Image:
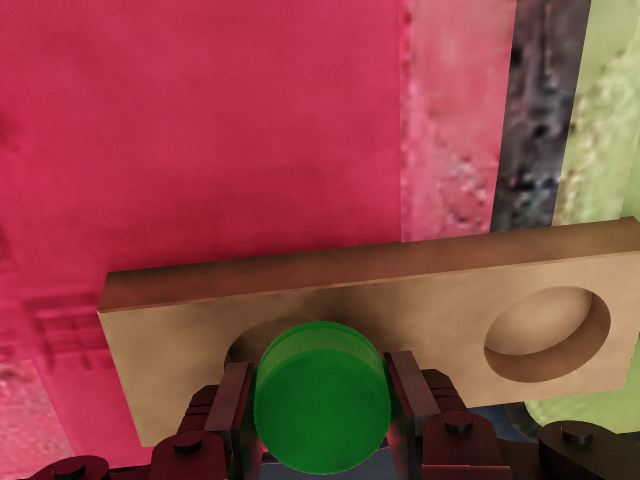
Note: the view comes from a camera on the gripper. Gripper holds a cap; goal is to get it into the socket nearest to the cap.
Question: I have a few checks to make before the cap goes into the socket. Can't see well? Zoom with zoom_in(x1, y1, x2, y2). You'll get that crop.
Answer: zoom_in(70, 110, 440, 480)
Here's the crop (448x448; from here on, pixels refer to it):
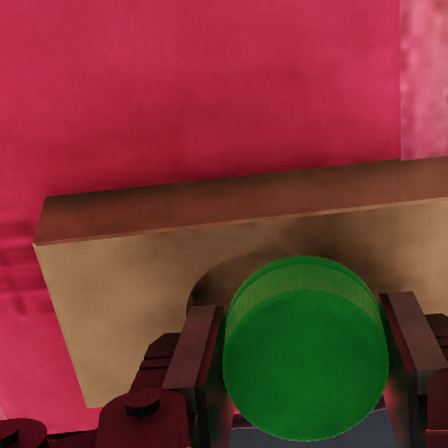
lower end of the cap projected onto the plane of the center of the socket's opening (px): (300, 302)
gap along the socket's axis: 6.7 mm
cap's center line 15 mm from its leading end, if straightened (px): (312, 386)
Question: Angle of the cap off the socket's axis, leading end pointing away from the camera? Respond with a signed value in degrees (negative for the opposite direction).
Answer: 20
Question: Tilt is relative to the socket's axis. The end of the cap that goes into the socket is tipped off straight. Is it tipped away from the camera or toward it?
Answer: away
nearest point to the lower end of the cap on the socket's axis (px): (268, 335)
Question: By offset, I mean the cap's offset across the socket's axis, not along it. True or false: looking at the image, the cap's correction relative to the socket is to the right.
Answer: False
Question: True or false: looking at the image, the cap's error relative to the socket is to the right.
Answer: True
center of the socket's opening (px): (266, 311)
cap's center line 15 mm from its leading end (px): (305, 364)
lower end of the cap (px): (303, 326)
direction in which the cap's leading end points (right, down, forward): [-0.02, -0.25, 0.97]
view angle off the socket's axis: 45 degrees
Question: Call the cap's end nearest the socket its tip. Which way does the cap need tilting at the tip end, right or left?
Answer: Left
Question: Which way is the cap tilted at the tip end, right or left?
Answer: Right
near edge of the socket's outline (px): (258, 250)
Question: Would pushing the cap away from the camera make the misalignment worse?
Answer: No
